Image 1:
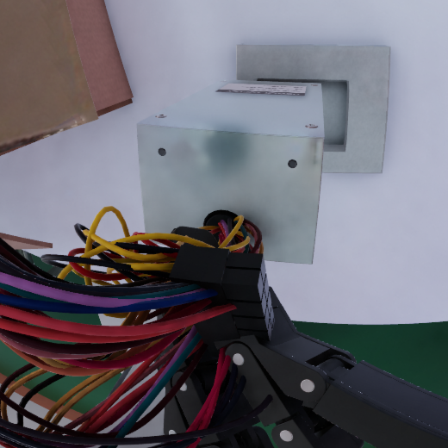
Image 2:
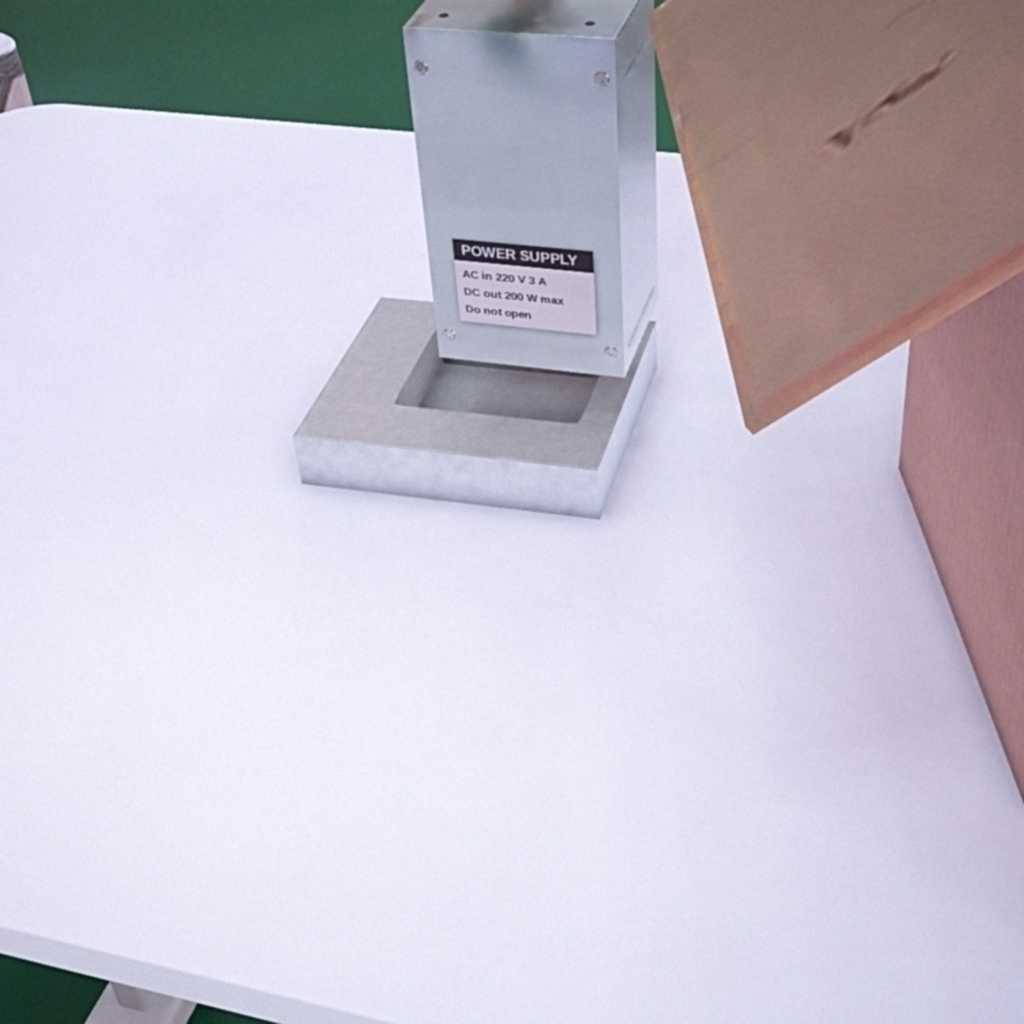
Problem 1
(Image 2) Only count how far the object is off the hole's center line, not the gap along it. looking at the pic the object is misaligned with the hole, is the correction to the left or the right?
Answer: to the left
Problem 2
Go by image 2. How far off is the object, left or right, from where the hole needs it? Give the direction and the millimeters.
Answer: 22.2 mm right
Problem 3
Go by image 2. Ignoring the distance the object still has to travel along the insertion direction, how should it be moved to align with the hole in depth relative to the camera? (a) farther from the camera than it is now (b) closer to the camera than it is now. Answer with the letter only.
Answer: a
